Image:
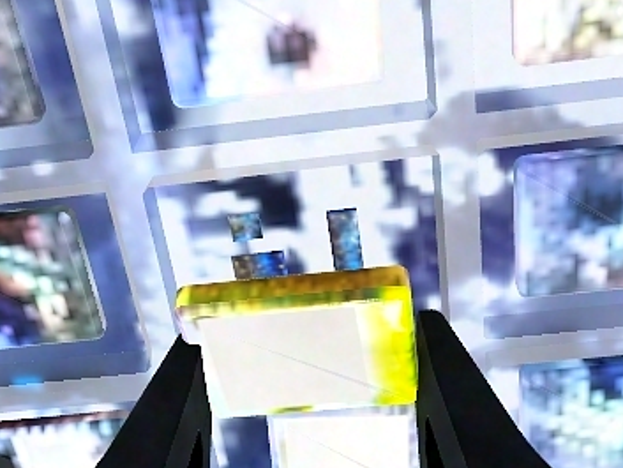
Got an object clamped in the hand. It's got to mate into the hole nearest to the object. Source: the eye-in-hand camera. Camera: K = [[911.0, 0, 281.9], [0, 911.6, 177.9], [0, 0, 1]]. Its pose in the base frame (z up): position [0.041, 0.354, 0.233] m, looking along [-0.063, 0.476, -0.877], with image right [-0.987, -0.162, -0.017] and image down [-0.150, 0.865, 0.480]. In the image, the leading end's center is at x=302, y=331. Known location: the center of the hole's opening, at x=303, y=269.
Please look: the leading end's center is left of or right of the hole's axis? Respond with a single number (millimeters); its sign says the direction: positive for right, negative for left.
-0.1

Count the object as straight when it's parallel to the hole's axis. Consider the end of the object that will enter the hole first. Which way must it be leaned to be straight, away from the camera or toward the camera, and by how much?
Away from the camera, 13°

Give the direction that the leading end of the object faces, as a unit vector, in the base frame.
[0.03, -0.22, -0.98]

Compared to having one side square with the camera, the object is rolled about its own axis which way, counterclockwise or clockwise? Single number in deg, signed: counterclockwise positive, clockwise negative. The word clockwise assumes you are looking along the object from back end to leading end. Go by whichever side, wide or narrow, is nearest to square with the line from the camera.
8

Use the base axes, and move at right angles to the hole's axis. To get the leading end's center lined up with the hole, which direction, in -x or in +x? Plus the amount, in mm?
-x, 0.1 mm

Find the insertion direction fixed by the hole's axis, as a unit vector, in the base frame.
[0.00, 0.00, -1.00]

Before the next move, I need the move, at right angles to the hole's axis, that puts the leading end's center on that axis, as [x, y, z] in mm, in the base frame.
[-0.1, 0.2, 0.0]

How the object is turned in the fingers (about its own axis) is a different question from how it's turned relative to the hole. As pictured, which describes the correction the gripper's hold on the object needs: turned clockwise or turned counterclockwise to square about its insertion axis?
It needs to be turned clockwise.

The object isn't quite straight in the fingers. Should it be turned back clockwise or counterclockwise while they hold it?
It should be turned back clockwise, 7 degrees.

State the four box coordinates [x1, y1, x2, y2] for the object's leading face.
[174, 259, 419, 393]

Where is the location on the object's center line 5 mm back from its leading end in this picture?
x=302, y=359

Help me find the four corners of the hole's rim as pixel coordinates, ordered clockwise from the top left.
x=139, y=187, x=440, y=153, x=451, y=343, x=183, y=369

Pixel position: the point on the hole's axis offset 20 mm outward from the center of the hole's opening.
x=303, y=348

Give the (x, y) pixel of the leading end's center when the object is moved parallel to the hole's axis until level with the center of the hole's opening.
x=302, y=268

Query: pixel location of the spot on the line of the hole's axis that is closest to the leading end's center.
x=303, y=332

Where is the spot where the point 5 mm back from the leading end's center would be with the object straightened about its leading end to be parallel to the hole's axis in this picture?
x=303, y=353
